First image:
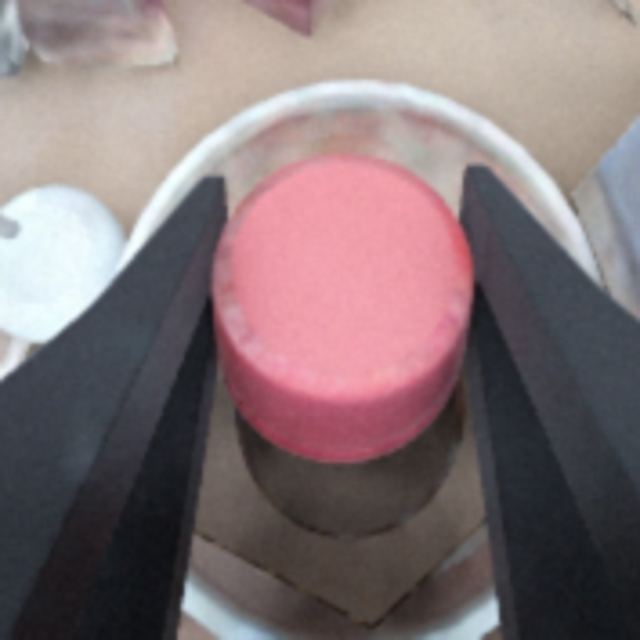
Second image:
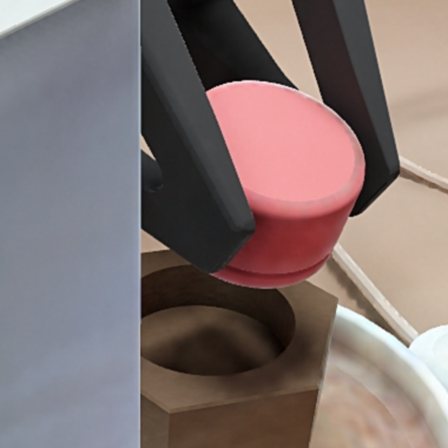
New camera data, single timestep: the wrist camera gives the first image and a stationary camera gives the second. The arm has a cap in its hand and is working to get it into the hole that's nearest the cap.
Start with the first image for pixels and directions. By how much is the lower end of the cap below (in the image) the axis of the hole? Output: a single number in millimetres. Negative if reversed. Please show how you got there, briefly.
Leading end at (341, 328), hole at (350, 398)
Gap along the axis ≈ 25.2 mm
Pushed straight in, it lands at (339, 351)
Its miss has a component of 46.9 px toward the top of the picture
Scale that way ≈ 7.2 px/mm
Offset = 46.9 / 7.2 = 6.5 mm
=> -6.5
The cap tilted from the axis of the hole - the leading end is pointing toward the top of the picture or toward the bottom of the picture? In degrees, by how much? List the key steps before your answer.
Leading end at (341, 328)
10 mm back along its center line: (342, 291)
If it were straight, that would be at (342, 316)
The difference has a component of 25.8 px toward the top of the picture
At about 8.71 px/mm, that's 25.8 / 8.71 = 3.0 mm
Its rear end leans asin(3.0 / 10) = 17° that way, so its leading end points toward the bottom of the picture
=> Down, 17°
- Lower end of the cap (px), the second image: (245, 217)
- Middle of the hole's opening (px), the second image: (204, 316)
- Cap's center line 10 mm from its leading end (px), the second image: (262, 176)
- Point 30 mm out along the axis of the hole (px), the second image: (215, 181)
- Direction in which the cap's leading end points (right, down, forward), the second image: [-0.19, 0.56, 0.81]
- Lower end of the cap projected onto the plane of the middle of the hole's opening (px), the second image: (234, 329)
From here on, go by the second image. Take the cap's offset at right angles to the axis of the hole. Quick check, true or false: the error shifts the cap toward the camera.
True
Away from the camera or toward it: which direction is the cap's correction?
Away from the camera.
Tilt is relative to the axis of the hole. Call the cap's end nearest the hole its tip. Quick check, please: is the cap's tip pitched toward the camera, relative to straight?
No
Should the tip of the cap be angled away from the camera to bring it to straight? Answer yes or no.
no
